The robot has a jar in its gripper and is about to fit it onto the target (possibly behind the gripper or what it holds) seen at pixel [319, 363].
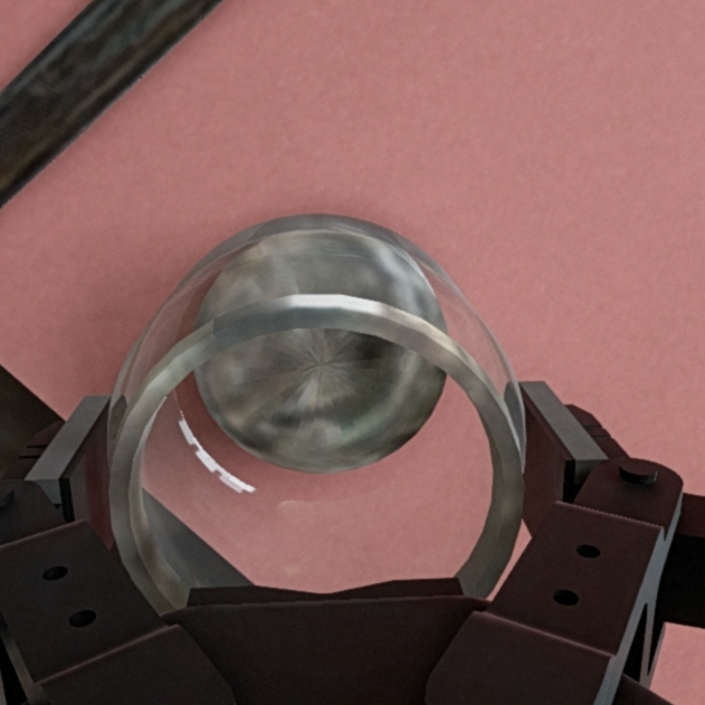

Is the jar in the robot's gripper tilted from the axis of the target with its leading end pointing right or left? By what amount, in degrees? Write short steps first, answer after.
Leading end at [318, 372]
50 mm back along its center line: [318, 469]
If it were straight, that would be at [310, 471]
The difference has a component of 7.4 px right
At about 5.77 px/mm, that's 7.4 / 5.77 = 1.3 mm
Its rear end leans asin(1.3 / 50) = 1° that way, so its leading end points left
=> Left, 1°

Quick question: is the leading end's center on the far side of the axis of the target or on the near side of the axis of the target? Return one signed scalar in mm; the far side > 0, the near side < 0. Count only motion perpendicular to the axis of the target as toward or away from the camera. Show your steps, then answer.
Leading end at [318, 372], target at [319, 363]
Gap along the axis ≈ 21.0 mm
Pushed straight on, it lands at [320, 345]
Its miss has a component of 18.0 px to the near side
Scale that way ≈ 3.6 px/mm
Offset = 18.0 / 3.6 = 5.0 mm
=> -5.0

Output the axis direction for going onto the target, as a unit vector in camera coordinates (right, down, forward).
[0.00, -0.29, 0.96]

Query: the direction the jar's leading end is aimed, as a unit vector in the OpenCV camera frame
[-0.03, -0.28, 0.96]
